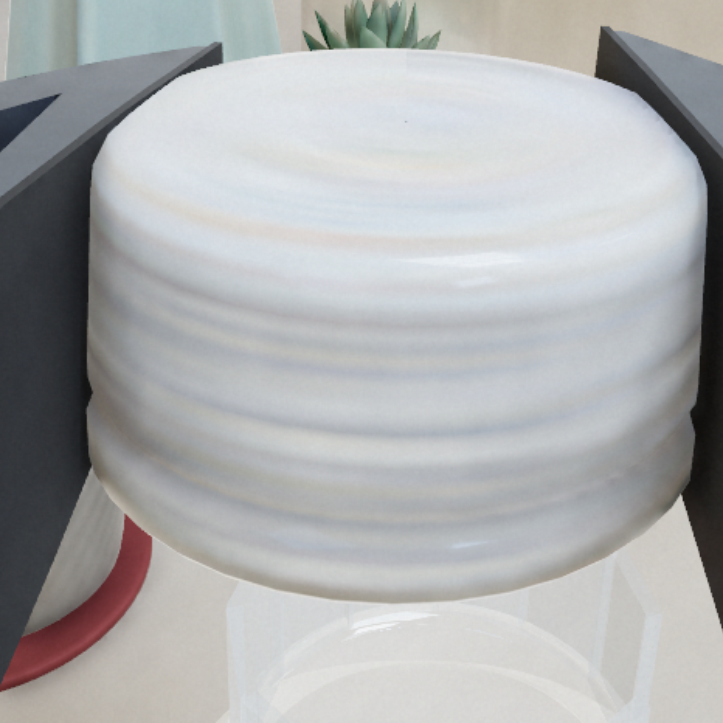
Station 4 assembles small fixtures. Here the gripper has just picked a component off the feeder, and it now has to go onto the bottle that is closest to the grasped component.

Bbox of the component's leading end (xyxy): [89, 276, 698, 612]
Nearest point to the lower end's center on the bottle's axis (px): (460, 362)
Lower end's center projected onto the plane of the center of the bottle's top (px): (387, 664)
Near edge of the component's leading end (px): (377, 613)
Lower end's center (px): (397, 406)
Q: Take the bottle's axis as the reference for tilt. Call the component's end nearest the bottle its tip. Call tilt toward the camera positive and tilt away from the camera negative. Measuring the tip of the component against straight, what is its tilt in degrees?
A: +6°
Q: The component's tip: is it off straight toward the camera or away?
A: Toward, by 6°.
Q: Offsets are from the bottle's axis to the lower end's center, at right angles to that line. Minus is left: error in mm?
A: -4.3 mm
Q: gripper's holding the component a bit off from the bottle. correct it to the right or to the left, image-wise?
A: to the right
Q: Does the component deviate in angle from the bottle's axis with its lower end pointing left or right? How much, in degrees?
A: 0°
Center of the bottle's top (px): (445, 611)
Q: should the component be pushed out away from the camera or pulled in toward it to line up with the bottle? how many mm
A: pushed out away from the camera, 5.5 mm
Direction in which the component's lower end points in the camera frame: [-0.05, 0.95, 0.32]
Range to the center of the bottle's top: 10.8 cm
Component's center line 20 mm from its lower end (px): (405, 132)
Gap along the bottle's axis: 24.4 mm
